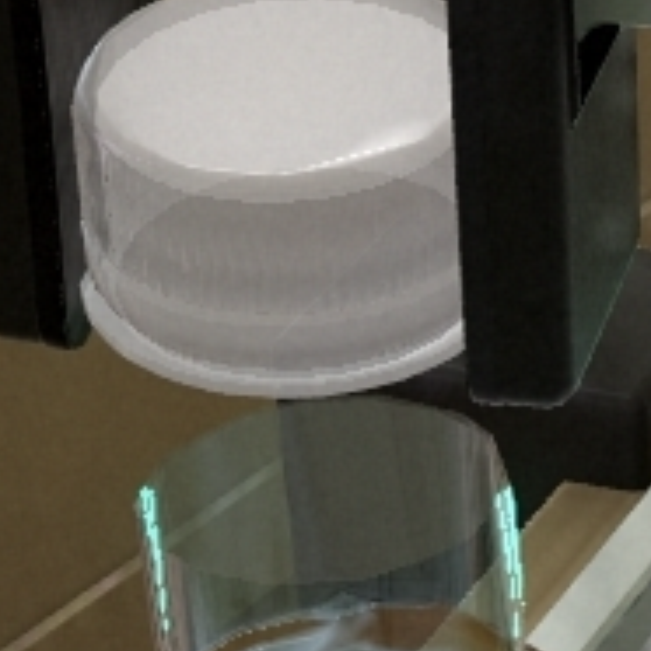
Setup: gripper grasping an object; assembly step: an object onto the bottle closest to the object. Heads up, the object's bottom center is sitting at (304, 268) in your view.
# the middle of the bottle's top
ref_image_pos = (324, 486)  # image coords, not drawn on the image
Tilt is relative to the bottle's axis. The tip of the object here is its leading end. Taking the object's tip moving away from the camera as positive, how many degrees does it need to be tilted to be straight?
-7°
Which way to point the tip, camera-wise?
Toward the camera.
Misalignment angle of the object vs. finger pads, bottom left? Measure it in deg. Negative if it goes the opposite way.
0
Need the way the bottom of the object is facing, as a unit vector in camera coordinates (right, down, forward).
[0.00, 0.80, 0.60]
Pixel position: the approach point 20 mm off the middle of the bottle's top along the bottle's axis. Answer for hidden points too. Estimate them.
(296, 215)
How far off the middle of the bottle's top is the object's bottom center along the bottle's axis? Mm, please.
16 mm
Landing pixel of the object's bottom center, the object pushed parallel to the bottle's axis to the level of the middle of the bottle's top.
(326, 486)
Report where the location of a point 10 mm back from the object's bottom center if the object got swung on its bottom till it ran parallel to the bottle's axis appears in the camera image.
(289, 127)
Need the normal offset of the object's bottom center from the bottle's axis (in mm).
0
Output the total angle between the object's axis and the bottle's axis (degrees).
7
